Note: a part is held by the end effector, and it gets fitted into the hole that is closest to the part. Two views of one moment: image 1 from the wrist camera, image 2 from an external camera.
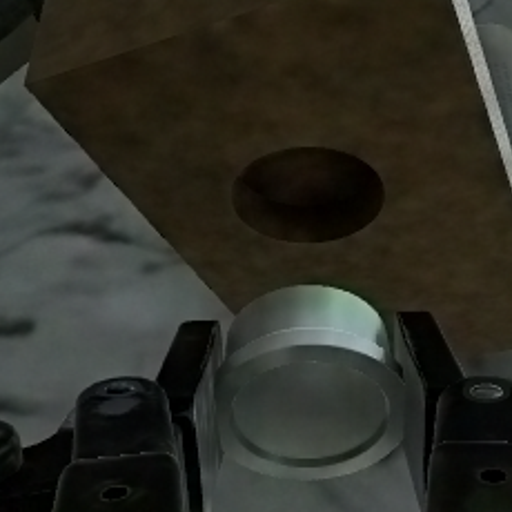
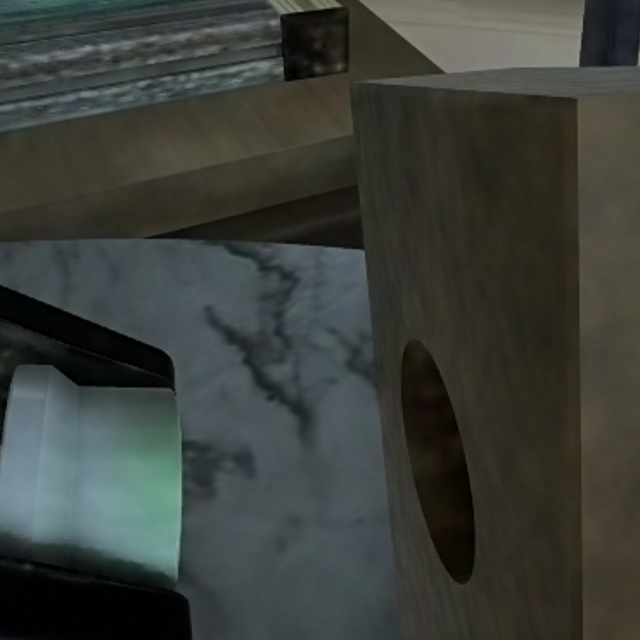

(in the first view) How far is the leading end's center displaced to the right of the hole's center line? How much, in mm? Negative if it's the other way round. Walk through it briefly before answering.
Leading end at (307, 344), hole at (308, 198)
Gap along the axis ≈ 33.2 mm
Pushed straight in, it lands at (305, 198)
Its miss has a component of 2.4 px to the left
Scale that way ≈ 4.99 px/mm
Offset = 2.4 / 4.99 = 0.5 mm
Answer: -0.5
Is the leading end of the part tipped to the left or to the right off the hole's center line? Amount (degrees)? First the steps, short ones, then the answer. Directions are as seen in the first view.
Leading end at (307, 344)
10 mm back along its center line: (308, 386)
If it were straight, that would be at (307, 395)
The difference has a component of 1.3 px to the right
At about 5.83 px/mm, that's 1.3 / 5.83 = 0.2 mm
Its rear end leans asin(0.2 / 10) = 1° that way, so its leading end points to the left
Answer: Left, 1°
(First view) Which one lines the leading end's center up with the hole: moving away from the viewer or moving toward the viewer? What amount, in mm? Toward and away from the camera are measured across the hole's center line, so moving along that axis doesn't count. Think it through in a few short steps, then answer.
The first view: leading end at (307, 344), hole at (308, 198)
The second view: leading end at (164, 511), hole at (432, 457)
Let g be the gap along the axis, d the offset away from the first view's camera, and s the offset to the right in the first view
s ≈ -0.5 mm
In the first view it looks 26.1 mm out along the axis: 0.78 g + 0.62 d = 26.1
In the second view it looks -0.3 mm across the axis (down is positive): 0.61 d + 0.8 s = -0.3
Solving: g = 33.3 mm, d = 0.2 mm
Answer: Toward, 0.2 mm
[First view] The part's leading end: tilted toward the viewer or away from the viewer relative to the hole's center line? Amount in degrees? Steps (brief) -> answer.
If it were straight, the part would be seen about 61° from end-on
It's seen about 45° from end-on
Its rear end leans 61 - 45 = 16° toward the viewer, so its leading end points away from the viewer
Answer: Away, 16°
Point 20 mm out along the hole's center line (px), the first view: (309, 282)
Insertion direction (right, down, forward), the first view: [-0.01, -0.83, 0.56]
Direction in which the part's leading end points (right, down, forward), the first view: [-0.04, -0.64, 0.77]
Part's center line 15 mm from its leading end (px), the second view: (23, 519)
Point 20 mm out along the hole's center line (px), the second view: (276, 490)
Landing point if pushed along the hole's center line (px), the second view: (431, 454)
